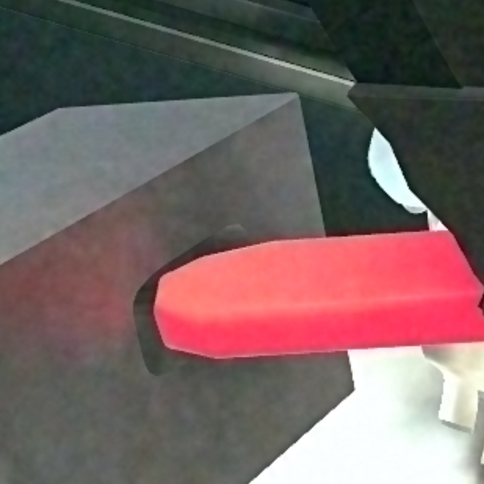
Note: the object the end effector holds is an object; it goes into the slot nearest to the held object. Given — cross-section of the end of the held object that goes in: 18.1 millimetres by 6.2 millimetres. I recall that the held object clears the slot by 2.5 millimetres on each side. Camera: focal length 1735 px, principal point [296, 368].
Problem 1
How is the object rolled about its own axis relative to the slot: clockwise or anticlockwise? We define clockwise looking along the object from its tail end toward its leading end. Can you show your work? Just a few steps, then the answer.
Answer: Across its leading end, its midline runs from [165, 273] to [182, 325]
Matched to the slot, that would run from [166, 272] to [180, 326]
So it's rolled about 5° anticlockwise
Final answer: anticlockwise

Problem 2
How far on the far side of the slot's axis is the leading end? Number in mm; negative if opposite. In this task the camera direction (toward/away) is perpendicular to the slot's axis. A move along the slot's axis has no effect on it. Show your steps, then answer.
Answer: Leading end at [173, 299], slot at [199, 298]
Gap along the axis ≈ 2.2 mm
Pushed straight in, it lands at [156, 299]
Its miss has a component of 42.4 px nearer to the camera
Scale that way ≈ 5.53 px/mm
Offset = 42.4 / 5.53 = 7.7 mm
Final answer: -7.7

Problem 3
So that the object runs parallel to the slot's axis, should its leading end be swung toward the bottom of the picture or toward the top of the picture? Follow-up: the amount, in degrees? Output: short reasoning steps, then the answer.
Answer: Leading end at [173, 299]
30 mm back along its center line: [434, 293]
If it were straight, that would be at [435, 301]
The difference has a component of 8.3 px toward the top of the picture
At about 10.71 px/mm, that's 8.3 / 10.71 = 0.8 mm
Its tail end leans asin(0.8 / 30) = 2° that way, so its leading end points toward the bottom of the picture
Final answer: up, 2°

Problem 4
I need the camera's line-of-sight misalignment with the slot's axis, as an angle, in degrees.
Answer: 55°

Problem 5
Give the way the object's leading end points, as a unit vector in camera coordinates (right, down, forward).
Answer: [-0.85, 0.00, 0.53]

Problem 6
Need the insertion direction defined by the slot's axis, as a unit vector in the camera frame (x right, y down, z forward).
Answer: [-0.85, -0.03, 0.52]

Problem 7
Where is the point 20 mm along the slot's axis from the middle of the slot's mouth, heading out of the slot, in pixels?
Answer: [361, 299]
